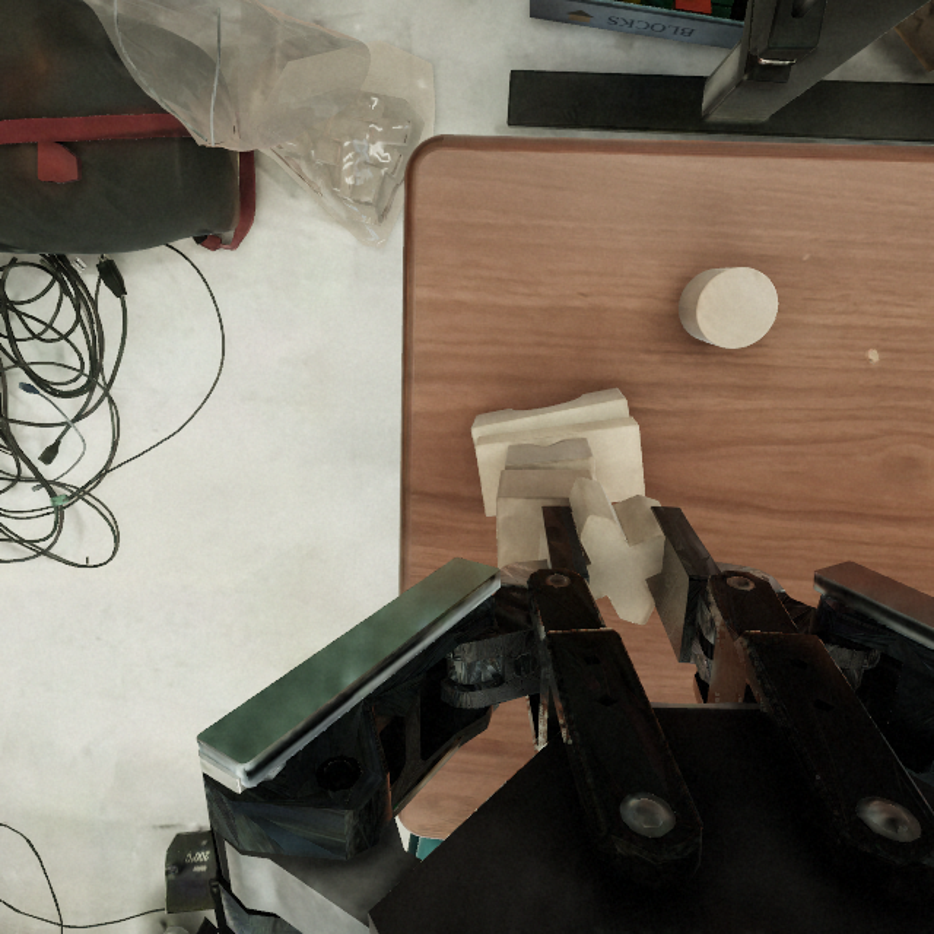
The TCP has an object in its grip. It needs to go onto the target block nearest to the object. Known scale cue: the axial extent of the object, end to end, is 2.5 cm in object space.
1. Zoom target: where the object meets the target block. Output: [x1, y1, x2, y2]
[410, 310, 760, 660]
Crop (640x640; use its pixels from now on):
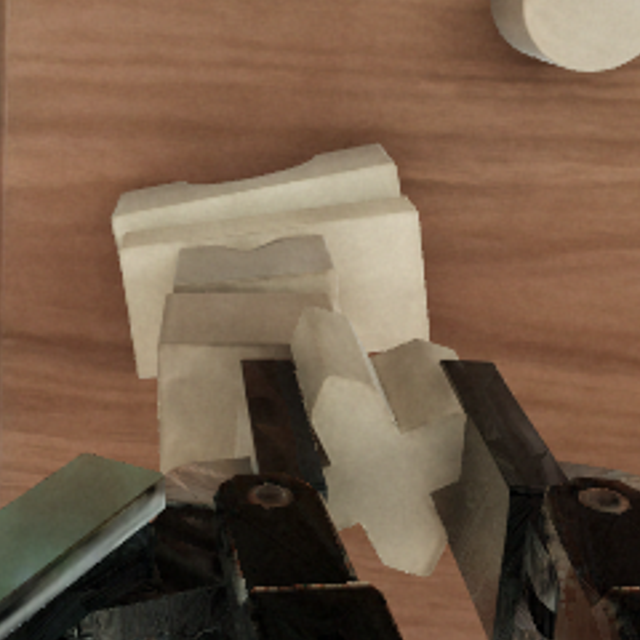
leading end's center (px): (351, 397)
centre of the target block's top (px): (250, 430)
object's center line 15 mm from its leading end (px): (367, 443)
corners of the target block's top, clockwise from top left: (155, 343), (346, 342), (343, 515), (160, 513)
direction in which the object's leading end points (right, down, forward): [0.05, -0.34, 0.94]
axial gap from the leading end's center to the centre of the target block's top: 7.2 mm
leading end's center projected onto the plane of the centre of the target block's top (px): (346, 380)
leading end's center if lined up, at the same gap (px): (251, 448)

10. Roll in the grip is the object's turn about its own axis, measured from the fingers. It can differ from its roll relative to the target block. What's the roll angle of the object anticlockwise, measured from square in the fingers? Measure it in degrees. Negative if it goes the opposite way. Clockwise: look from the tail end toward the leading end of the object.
-17.8

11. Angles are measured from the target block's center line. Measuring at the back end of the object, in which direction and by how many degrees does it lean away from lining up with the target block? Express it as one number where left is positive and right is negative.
-2.1°

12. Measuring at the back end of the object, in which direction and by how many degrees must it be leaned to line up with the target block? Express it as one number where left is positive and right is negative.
+2.1°

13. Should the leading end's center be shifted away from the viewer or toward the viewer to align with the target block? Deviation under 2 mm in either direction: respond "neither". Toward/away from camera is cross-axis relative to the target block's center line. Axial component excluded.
away

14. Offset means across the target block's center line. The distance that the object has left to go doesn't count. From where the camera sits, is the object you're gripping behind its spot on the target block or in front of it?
In front

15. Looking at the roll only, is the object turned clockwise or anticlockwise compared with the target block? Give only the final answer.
clockwise

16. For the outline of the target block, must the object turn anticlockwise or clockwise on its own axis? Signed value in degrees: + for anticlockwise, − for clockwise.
19.8

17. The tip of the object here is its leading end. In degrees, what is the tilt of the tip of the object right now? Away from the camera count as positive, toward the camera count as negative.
-4.8°

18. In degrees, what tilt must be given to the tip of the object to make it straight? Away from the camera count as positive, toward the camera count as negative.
+4.8°

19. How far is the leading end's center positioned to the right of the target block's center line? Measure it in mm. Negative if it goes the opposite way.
15.9

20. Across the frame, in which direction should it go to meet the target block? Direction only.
left
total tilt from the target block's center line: 5.3°
